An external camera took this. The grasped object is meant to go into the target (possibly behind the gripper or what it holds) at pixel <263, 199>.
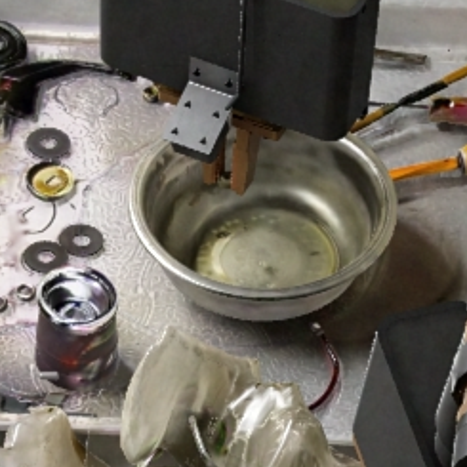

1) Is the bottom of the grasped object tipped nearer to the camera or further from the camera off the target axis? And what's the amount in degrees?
Hard to tell from this view: probably between 26.0° nearer and 7.0° further. A closer look or another angle would help.
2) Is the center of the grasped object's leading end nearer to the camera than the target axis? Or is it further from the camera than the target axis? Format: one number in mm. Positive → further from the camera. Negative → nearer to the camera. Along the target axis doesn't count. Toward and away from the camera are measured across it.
8
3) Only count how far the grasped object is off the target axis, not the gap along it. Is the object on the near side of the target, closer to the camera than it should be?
No
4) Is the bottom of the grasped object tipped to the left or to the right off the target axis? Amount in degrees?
Hard to tell from this view: probably between 18.0° left and 16.0° right. I'd look again from closer, or from another side.
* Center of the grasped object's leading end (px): [226, 182]
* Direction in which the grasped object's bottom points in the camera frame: [-0.04, 0.71, 0.70]
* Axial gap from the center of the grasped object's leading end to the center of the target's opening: 3 mm
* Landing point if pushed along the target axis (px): [226, 186]
